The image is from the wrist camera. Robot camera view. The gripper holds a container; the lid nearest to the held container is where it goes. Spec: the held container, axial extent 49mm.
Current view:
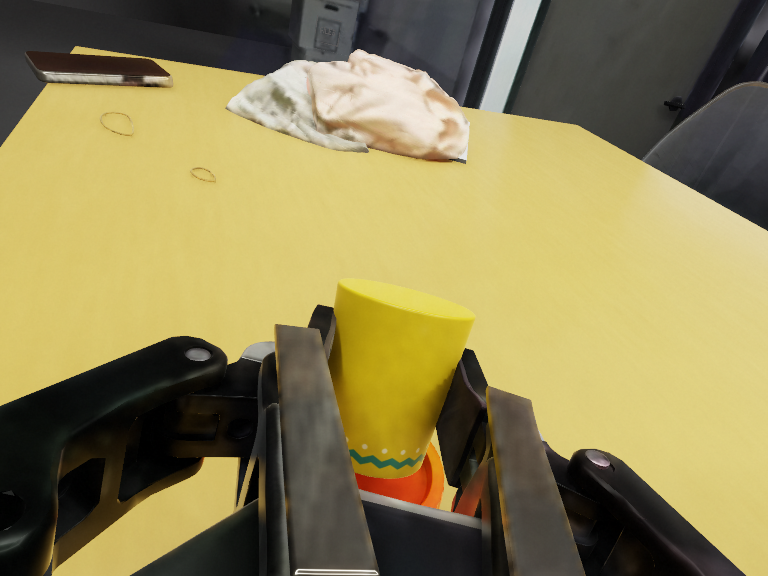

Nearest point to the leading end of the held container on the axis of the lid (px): (384, 436)
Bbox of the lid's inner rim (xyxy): [319, 417, 431, 517]
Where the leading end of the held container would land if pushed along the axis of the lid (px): (359, 474)
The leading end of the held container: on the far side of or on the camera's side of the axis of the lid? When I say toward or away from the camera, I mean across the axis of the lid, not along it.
Camera's side
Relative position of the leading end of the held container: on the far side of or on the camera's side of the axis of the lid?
Camera's side
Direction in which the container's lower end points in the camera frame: [-0.24, 0.96, 0.13]
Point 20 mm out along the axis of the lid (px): (389, 424)
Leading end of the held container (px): (367, 447)
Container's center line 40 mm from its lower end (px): (399, 325)
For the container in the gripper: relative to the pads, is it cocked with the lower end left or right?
Right
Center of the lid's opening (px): (375, 463)
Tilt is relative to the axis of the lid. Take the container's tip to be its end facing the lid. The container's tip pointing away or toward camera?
toward
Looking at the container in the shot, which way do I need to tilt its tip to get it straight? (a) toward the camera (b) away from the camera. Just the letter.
b
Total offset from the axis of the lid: 7 mm
